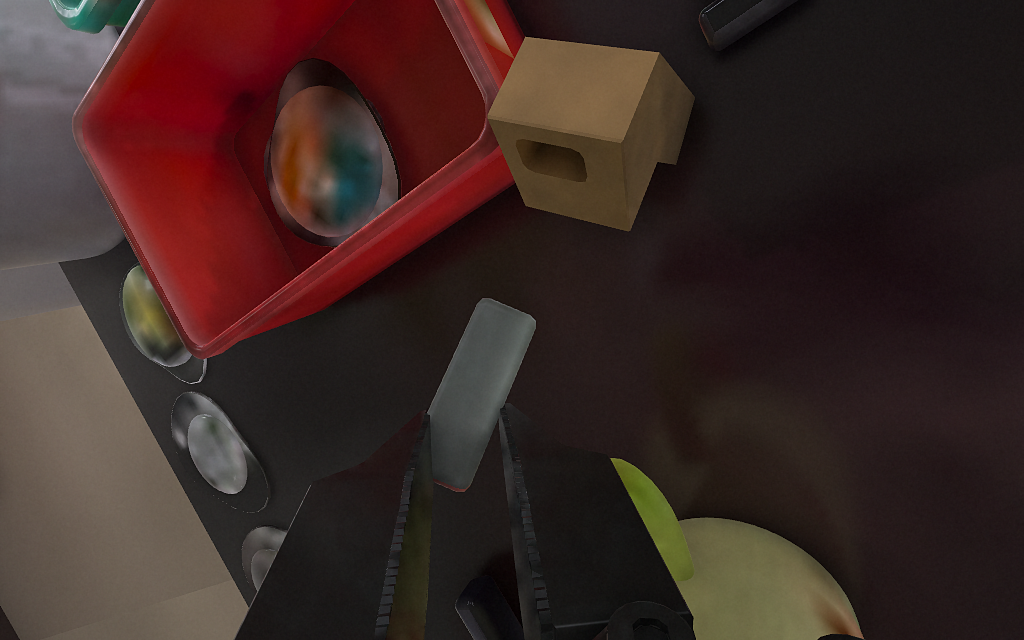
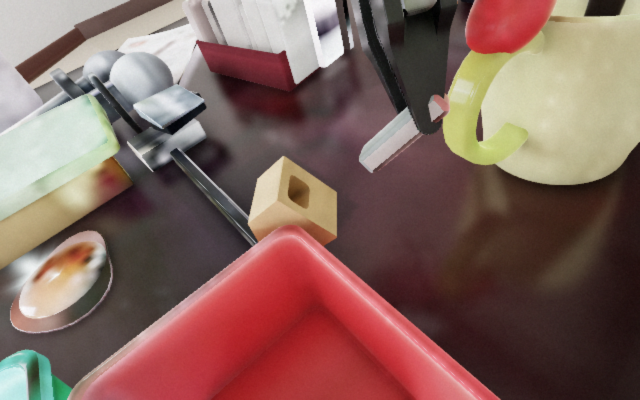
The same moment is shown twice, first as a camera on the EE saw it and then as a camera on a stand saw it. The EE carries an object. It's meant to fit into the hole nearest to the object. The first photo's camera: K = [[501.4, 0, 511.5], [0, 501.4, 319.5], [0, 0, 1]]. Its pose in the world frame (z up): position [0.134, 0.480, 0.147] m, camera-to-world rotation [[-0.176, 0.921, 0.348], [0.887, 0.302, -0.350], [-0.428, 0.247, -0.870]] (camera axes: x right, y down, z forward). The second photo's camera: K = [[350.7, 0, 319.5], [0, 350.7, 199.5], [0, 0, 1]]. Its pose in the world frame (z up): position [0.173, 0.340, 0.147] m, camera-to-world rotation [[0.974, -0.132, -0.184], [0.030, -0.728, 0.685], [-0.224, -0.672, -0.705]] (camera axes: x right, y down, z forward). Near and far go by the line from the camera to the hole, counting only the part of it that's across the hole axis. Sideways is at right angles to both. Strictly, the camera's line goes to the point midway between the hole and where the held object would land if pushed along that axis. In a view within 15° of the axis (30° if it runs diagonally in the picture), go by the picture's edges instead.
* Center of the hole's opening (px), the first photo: [551, 161]
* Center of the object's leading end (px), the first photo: [509, 310]
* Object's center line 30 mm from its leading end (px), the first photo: [448, 450]
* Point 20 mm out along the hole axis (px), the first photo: [513, 247]
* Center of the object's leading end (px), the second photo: [366, 161]
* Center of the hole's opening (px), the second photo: [299, 191]
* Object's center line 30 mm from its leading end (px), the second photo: [429, 108]
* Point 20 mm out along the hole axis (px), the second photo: [332, 165]
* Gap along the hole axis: 30.0 mm
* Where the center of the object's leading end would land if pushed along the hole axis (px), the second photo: [314, 199]
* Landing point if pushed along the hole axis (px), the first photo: [563, 186]

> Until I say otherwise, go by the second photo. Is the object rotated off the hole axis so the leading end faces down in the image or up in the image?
Down

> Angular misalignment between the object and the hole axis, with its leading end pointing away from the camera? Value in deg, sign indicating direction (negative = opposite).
1

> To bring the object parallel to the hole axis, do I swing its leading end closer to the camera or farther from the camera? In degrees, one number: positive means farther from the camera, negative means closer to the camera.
-1

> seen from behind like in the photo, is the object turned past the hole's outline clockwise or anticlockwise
clockwise

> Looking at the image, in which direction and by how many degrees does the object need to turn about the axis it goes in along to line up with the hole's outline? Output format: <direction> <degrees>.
counterclockwise 19

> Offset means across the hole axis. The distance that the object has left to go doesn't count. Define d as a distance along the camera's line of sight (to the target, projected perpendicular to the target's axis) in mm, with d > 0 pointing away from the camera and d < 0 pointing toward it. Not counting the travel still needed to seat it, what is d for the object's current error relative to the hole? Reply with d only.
5.5

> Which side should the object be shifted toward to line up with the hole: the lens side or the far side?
the lens side
